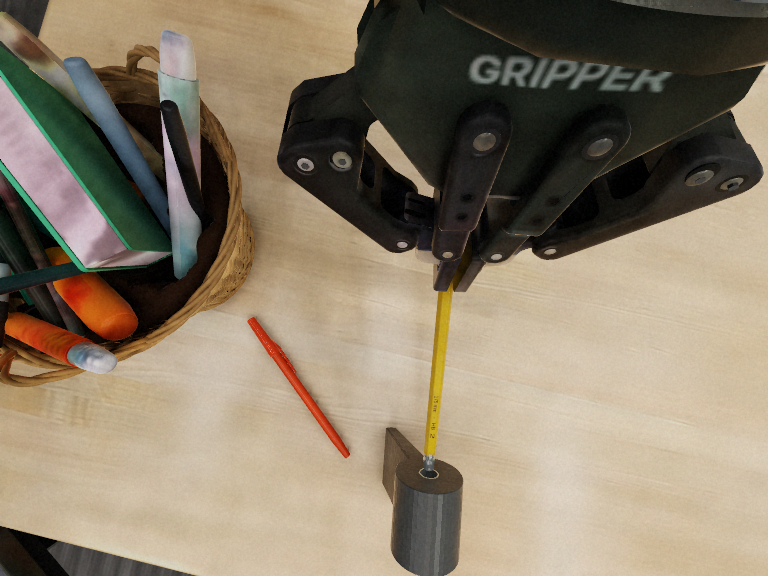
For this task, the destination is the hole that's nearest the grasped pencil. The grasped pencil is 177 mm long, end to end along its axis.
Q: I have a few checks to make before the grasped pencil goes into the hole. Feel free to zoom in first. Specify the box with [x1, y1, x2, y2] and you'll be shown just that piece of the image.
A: [370, 400, 470, 500]
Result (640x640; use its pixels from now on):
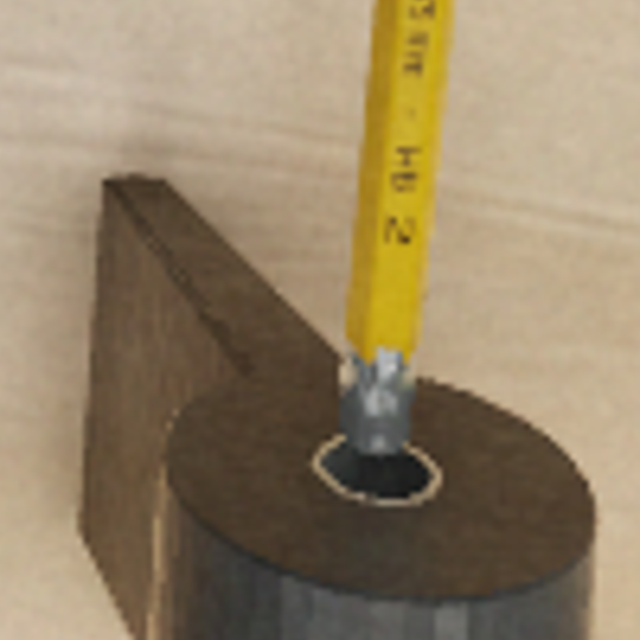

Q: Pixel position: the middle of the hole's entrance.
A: [376, 468]

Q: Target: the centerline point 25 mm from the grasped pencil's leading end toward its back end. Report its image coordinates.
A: [392, 236]

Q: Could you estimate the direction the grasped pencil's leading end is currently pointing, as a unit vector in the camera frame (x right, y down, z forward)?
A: [-0.03, 0.95, 0.32]

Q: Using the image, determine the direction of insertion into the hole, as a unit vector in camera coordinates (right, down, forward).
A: [-0.07, 1.00, -0.04]

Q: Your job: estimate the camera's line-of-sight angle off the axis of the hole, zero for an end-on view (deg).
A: 63

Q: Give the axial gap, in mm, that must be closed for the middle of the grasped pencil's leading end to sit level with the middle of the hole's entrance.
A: 4.7 mm

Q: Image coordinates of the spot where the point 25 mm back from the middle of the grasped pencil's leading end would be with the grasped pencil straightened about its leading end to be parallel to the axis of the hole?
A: [389, 184]

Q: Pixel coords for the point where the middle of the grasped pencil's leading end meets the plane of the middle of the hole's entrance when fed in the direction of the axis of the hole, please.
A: [372, 470]

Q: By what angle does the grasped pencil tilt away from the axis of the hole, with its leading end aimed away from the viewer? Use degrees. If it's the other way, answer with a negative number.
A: +21

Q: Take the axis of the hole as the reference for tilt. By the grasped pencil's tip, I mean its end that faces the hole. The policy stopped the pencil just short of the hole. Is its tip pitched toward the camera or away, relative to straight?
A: Its tip is pitched away from the camera.

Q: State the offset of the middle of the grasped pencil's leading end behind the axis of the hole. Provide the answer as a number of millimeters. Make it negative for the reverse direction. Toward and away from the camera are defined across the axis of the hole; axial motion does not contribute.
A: -0.5
